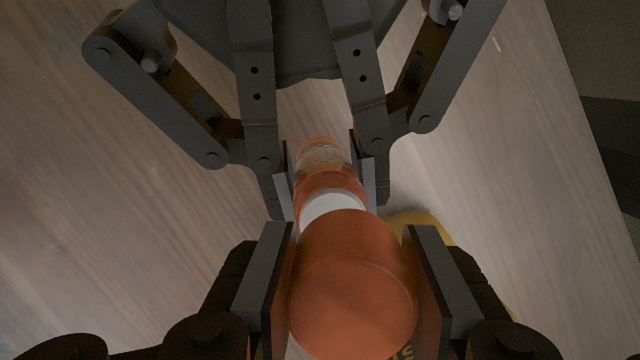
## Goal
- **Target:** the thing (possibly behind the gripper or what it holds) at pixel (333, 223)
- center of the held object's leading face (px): (347, 257)
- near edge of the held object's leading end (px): (338, 208)
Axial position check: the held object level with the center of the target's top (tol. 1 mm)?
no
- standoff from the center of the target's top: 28.8 mm
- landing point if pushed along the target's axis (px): (339, 218)
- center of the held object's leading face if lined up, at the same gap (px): (340, 263)
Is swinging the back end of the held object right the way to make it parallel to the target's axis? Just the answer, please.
yes
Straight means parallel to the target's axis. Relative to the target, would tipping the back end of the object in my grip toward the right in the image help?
Yes
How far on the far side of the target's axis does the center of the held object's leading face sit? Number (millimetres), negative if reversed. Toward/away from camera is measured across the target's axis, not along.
-1.3
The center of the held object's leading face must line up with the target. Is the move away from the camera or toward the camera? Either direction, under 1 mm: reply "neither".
away
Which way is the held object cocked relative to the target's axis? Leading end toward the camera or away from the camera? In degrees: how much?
toward, 1 deg
